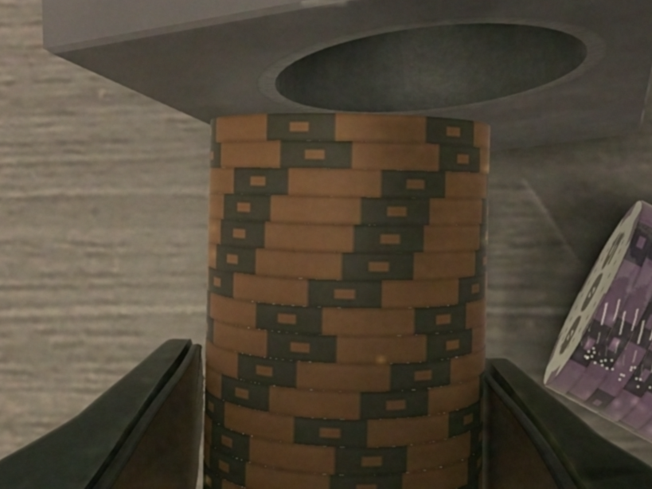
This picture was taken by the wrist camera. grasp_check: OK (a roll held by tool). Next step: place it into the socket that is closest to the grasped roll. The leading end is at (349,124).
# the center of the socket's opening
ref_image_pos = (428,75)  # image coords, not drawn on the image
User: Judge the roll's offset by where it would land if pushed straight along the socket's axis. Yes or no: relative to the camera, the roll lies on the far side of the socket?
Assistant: Yes
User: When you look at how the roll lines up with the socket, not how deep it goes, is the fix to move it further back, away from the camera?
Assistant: No
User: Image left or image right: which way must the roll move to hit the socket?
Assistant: Image right
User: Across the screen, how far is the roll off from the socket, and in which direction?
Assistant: 11.6 mm to the left
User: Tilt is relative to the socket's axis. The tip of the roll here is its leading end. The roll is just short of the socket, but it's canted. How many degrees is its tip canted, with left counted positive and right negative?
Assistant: -6°
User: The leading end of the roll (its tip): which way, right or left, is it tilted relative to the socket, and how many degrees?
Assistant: Right, 6°
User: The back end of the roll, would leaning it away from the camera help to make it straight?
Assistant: No
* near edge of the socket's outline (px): (432,26)
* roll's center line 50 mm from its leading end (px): (341,477)
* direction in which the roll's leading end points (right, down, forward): [0.02, -1.00, 0.00]
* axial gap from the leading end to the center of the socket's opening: 5.5 mm
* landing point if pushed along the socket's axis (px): (346,86)
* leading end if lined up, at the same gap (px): (431,113)
